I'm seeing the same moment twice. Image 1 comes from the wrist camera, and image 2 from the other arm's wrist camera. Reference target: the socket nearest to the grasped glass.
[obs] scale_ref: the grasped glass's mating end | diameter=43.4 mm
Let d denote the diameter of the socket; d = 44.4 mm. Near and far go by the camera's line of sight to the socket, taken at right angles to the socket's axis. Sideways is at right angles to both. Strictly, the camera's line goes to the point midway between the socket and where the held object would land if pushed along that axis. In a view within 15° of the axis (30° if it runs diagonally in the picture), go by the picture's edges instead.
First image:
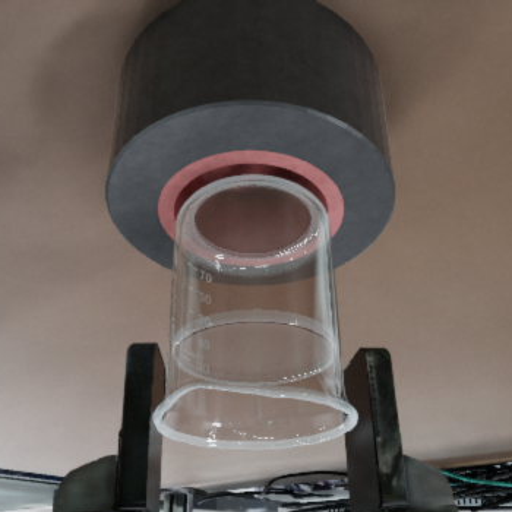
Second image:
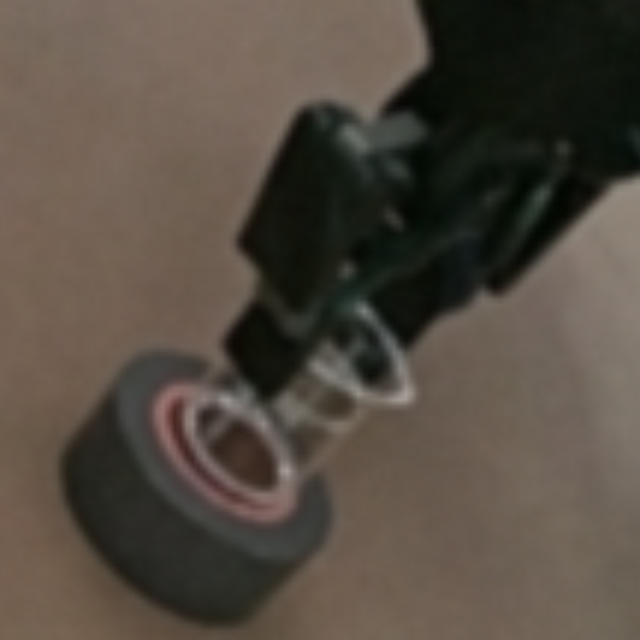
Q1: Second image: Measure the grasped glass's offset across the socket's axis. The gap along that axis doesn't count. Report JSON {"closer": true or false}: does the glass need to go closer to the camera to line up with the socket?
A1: {"closer": false}
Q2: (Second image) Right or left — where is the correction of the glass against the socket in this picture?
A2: Left
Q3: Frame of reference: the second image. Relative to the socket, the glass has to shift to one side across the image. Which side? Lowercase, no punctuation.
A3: left
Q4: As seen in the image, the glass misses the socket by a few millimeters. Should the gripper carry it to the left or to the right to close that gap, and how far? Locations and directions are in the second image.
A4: To the left, 1.7 mm
